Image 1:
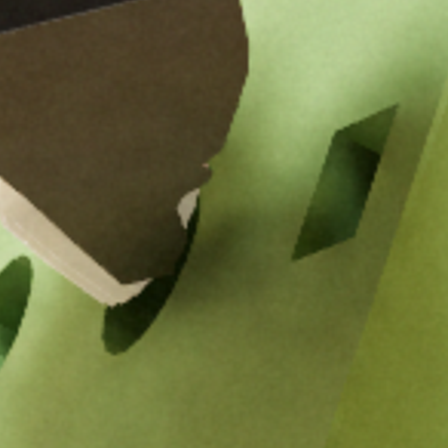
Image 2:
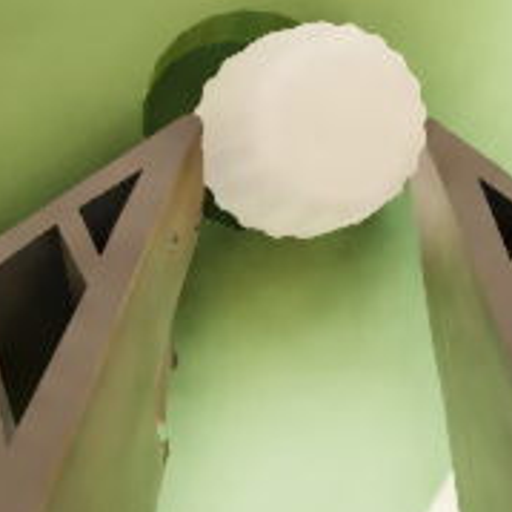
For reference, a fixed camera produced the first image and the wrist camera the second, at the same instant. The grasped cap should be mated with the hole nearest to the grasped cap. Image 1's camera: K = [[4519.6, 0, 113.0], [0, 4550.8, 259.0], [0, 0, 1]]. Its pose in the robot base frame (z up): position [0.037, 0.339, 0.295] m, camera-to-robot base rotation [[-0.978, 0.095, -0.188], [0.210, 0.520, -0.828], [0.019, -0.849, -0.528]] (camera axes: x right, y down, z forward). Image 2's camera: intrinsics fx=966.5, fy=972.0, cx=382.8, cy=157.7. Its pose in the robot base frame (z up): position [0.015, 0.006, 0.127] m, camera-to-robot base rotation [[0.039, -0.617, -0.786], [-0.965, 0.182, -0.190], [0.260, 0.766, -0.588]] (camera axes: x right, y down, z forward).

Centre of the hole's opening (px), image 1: [150, 266]
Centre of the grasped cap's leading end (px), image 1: [149, 231]
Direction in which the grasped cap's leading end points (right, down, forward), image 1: [0.80, 0.49, 0.35]
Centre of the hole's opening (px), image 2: [258, 118]
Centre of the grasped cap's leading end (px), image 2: [293, 137]
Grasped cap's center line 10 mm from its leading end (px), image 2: [326, 123]
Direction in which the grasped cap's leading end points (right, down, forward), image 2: [-0.31, 0.07, 0.95]
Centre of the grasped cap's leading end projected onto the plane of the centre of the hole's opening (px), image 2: [289, 140]
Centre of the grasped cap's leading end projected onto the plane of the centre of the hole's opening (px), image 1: [160, 237]
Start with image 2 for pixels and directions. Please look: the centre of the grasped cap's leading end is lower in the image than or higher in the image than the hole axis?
Lower
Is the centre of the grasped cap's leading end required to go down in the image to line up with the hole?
No
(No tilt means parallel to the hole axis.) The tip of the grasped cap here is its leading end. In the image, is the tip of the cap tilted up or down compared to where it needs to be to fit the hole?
up
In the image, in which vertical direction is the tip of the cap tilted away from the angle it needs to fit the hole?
Up
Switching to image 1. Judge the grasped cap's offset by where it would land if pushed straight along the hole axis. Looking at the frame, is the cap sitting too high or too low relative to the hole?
Too high
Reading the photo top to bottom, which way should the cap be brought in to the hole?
Toward the bottom
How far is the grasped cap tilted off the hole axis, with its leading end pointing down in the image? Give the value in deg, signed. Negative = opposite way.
5.6
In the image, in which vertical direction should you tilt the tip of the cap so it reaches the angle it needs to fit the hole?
Up
